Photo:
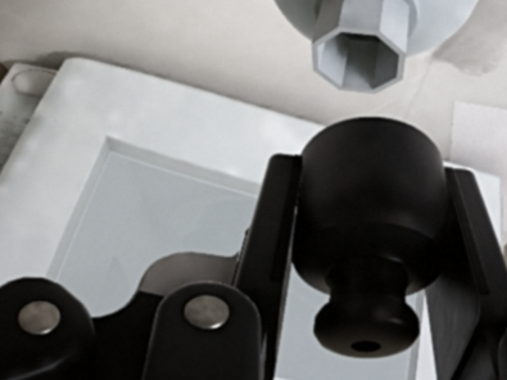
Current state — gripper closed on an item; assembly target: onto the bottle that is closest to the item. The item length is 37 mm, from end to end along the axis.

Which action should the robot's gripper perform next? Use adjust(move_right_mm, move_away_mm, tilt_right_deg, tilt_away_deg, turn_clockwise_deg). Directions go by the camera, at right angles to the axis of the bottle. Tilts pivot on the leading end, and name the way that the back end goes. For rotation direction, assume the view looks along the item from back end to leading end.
adjust(-5.8, 0.9, -4, 13, 0)
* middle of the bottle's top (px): [357, 62]
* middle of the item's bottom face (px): [370, 167]
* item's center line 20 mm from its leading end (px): [368, 254]
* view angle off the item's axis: 47 degrees
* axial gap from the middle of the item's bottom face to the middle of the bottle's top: 27.2 mm
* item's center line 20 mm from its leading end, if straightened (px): [356, 265]
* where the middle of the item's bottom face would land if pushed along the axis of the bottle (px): [383, 63]
